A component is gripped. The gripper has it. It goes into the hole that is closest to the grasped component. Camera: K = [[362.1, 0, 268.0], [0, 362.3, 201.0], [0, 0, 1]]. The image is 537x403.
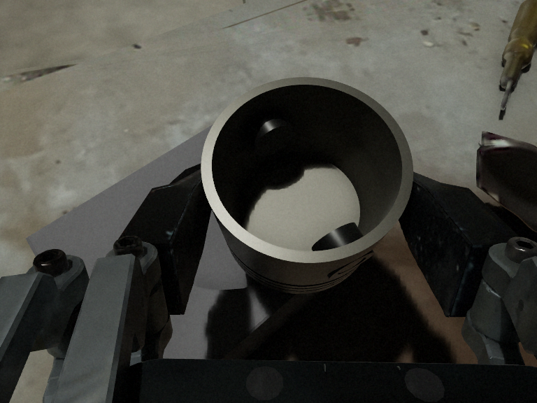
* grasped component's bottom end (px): (297, 219)
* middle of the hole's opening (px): (225, 217)
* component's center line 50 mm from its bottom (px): (306, 159)
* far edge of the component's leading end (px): (291, 156)
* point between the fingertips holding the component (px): (299, 169)
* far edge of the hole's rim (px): (225, 157)
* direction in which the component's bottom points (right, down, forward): [0.02, 0.40, 0.92]
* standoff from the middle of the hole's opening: 5.9 mm
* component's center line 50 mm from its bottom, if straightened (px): (307, 141)
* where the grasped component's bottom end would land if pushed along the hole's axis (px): (296, 226)
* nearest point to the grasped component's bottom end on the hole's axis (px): (223, 210)

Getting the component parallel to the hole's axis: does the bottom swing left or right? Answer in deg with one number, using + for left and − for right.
1.4

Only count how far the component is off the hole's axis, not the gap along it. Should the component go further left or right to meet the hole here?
left

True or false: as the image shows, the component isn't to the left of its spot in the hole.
True

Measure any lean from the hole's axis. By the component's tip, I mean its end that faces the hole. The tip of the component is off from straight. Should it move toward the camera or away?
toward

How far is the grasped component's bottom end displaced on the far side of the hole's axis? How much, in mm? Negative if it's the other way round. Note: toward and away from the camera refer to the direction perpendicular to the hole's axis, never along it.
-6.1

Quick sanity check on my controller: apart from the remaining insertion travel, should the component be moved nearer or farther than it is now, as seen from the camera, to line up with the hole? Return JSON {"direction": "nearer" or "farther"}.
{"direction": "farther"}
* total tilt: 7.2°
